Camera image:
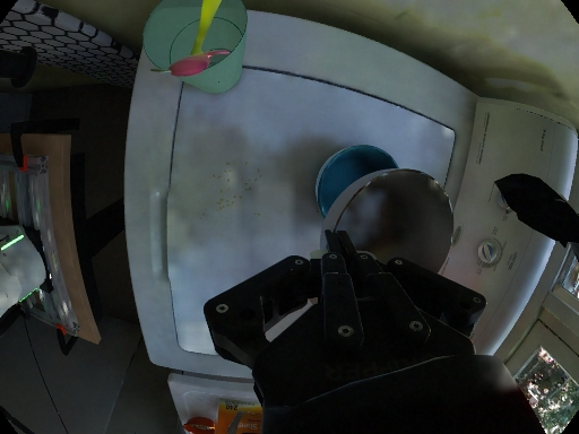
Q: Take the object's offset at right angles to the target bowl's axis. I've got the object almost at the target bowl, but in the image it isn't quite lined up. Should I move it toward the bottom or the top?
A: top
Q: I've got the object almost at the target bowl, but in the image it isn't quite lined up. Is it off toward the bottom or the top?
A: bottom
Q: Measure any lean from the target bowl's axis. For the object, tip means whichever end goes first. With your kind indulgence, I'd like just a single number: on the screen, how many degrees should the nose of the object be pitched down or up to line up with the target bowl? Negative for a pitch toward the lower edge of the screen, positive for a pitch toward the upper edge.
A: +3.9°
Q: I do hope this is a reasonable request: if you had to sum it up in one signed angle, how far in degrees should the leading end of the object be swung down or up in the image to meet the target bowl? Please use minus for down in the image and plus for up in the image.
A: +3.9°
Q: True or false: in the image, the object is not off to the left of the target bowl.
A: False
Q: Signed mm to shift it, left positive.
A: -22 mm
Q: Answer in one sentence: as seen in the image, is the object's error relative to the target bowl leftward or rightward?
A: Its error is leftward.
